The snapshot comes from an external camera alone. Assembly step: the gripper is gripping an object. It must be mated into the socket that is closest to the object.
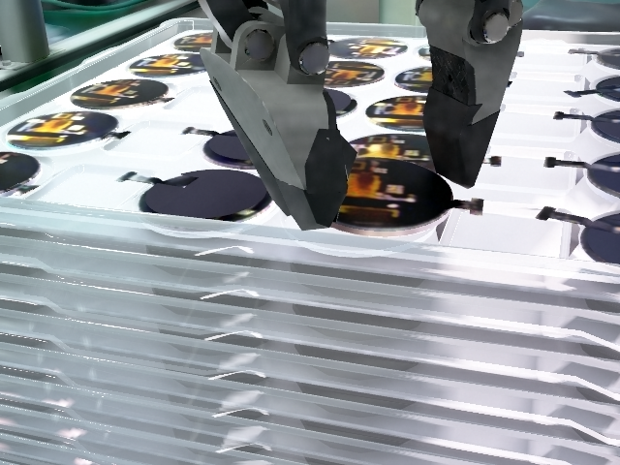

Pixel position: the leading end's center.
(376, 198)
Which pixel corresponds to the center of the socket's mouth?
(359, 213)
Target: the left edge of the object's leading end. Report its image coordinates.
(301, 195)
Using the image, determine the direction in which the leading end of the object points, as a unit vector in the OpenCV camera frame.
[-0.01, 0.85, 0.52]
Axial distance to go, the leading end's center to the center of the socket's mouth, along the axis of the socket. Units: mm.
6.7 mm
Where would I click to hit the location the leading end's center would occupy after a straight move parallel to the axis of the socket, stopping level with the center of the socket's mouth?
(376, 218)
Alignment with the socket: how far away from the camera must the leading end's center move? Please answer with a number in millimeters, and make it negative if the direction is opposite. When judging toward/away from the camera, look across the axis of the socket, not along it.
4.1
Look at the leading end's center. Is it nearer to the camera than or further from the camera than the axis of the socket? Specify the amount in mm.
Nearer, 4.1 mm
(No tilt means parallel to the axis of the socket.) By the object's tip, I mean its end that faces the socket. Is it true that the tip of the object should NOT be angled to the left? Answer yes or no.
yes
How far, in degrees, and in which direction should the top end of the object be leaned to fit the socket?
3° to the left
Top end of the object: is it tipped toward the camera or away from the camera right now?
toward
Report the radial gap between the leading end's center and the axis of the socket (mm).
6.7 mm
